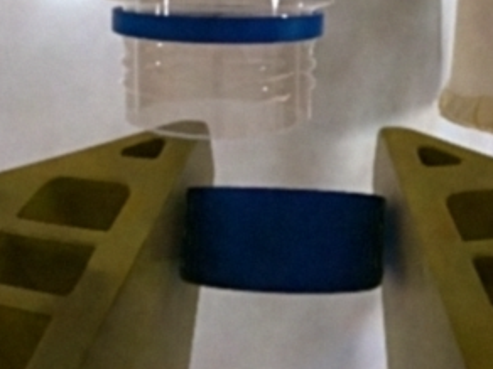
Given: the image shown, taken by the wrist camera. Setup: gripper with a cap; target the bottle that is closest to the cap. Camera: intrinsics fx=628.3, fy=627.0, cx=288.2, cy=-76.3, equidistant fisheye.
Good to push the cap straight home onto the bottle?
Not yet. Tilt the cap's back end 25.3° away from the camera, pivoting on its leading end. Shift the cap 9.0 mm left and 1.2 mm away from the camera. Then push it straight on.
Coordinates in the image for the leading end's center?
(282, 197)
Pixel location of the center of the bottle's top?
(217, 116)
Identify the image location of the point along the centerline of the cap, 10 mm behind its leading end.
(279, 269)
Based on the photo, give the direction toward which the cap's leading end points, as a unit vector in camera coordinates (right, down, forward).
[0.04, -0.87, 0.50]
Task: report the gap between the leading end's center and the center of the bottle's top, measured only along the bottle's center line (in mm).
11.0 mm
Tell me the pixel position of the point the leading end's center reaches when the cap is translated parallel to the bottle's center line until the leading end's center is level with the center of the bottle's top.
(284, 121)
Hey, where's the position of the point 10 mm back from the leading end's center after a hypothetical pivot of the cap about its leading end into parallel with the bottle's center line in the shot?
(280, 261)
